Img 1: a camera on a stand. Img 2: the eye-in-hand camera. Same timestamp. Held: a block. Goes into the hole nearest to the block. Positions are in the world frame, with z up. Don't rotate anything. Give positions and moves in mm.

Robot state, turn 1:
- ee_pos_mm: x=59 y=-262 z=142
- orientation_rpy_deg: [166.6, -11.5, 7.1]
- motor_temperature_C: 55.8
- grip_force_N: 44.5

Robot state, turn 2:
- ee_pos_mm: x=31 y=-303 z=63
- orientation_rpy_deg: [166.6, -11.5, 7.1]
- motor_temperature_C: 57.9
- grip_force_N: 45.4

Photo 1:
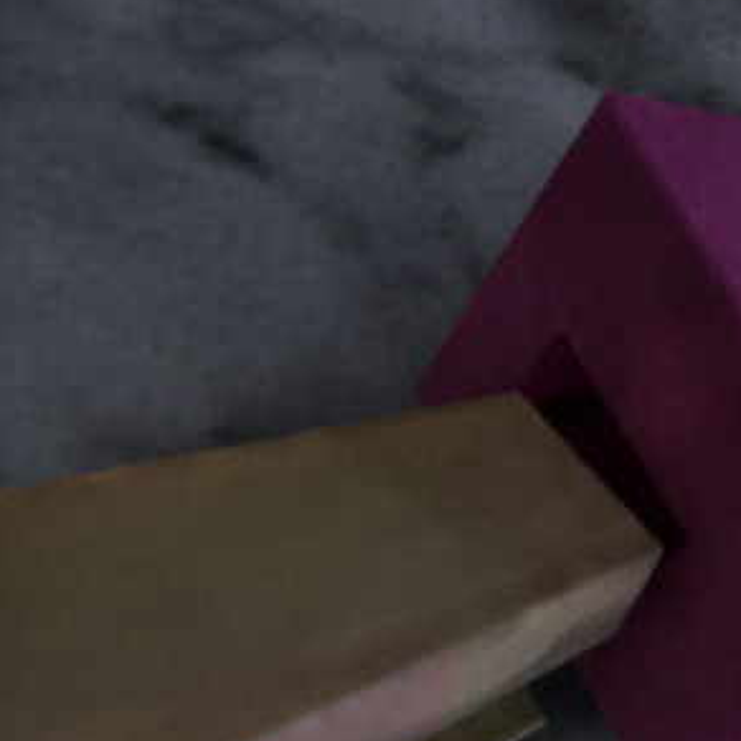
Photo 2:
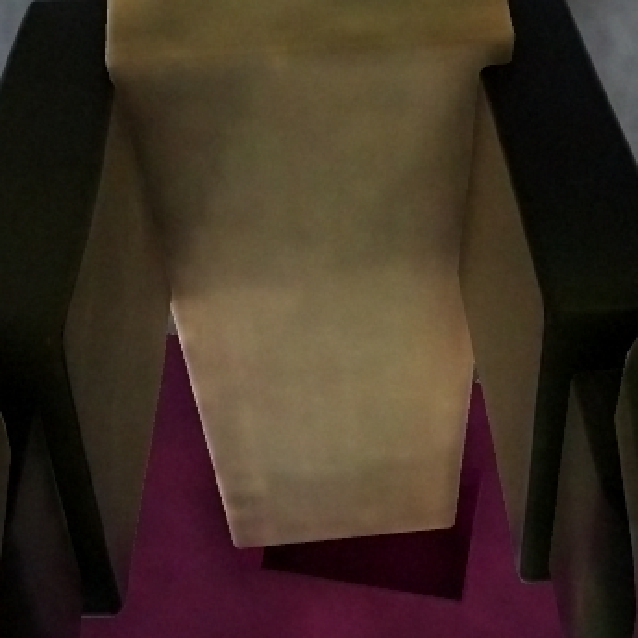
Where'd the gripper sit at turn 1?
x=59 y=-262 z=142
